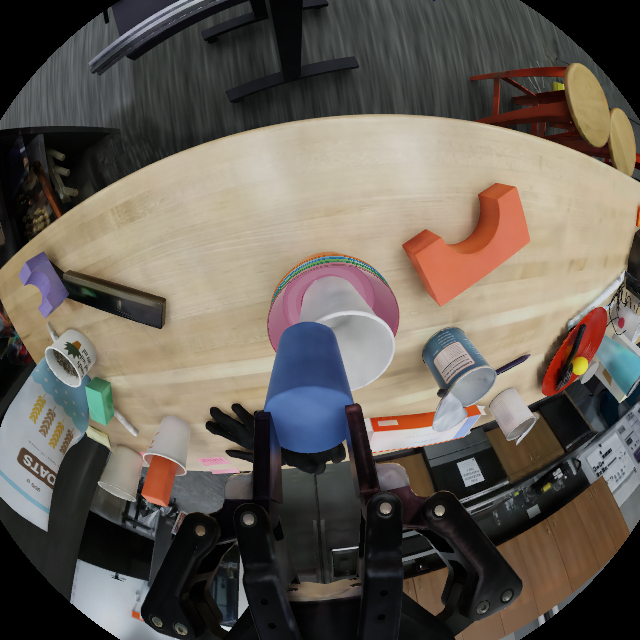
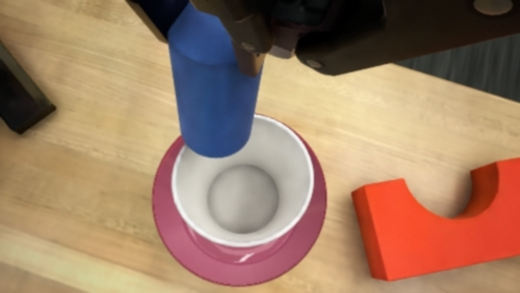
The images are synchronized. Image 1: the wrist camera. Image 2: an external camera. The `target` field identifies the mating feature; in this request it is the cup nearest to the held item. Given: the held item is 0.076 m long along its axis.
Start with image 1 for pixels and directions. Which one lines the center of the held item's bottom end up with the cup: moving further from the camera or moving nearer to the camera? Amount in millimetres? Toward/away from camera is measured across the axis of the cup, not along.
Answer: Further, 20.6 mm
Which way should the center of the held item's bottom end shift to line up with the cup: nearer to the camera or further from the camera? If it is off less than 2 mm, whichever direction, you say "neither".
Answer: Further
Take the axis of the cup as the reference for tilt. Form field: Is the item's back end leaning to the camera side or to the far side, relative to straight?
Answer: The back end leans 13° to the camera side.
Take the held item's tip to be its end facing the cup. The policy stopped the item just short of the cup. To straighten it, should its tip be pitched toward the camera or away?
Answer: Its tip should be pitched toward the camera.
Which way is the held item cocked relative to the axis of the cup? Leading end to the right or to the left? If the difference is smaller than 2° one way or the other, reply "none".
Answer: none
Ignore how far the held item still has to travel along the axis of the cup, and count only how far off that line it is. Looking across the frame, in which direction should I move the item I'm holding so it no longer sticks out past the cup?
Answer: To the right.
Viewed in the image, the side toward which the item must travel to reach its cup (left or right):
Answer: Right
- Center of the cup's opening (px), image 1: (343, 358)
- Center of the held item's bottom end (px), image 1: (308, 347)
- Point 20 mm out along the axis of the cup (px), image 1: (348, 377)
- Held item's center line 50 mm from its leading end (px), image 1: (311, 389)
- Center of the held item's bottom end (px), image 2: (216, 127)
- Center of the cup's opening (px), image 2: (243, 176)
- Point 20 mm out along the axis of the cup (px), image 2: (243, 168)
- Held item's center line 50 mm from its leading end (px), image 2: (219, 70)
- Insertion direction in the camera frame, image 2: [-0.05, 0.28, 0.96]
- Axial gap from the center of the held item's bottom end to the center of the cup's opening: 6.4 mm
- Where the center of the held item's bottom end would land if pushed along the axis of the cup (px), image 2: (217, 131)
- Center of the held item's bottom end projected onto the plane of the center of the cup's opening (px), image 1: (307, 341)
